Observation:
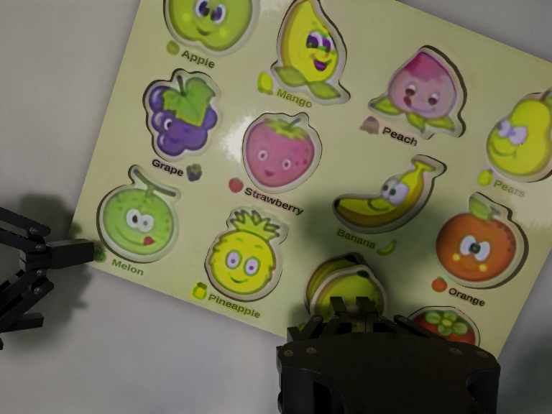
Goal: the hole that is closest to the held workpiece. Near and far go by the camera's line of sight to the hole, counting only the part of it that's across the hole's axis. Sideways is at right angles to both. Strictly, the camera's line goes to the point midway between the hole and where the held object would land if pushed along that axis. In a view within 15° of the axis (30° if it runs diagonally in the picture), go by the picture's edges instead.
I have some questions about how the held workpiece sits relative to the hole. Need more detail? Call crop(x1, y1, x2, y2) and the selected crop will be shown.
crop(260, 190, 460, 390)
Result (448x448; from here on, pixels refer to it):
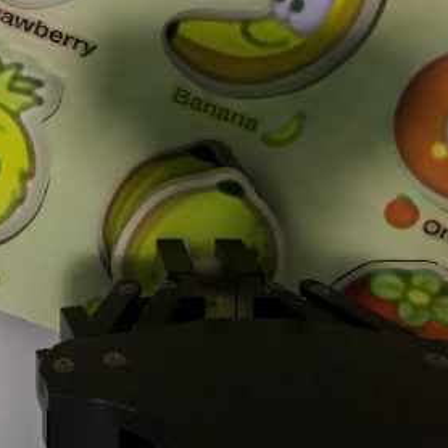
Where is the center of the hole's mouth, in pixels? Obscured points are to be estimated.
(183, 233)
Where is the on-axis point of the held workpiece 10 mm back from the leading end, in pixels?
(203, 275)
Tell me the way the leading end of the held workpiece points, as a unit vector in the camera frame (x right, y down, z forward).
[0.02, -0.19, 0.98]
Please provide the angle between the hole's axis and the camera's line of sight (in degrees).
25
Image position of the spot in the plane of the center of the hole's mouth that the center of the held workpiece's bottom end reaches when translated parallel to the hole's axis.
(192, 250)
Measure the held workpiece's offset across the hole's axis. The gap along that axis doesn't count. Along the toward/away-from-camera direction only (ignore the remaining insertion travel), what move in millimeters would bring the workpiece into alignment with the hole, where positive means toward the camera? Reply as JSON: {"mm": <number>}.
{"mm": 6}
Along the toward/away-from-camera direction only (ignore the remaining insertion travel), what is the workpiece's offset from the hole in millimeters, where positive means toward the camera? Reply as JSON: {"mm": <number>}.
{"mm": -6}
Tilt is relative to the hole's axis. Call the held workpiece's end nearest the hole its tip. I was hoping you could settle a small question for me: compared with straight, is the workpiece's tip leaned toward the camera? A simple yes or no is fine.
Yes
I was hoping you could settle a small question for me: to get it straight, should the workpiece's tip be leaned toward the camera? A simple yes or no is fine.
No
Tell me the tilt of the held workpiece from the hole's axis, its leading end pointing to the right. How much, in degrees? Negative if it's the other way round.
+3
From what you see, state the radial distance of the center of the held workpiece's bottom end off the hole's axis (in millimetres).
6
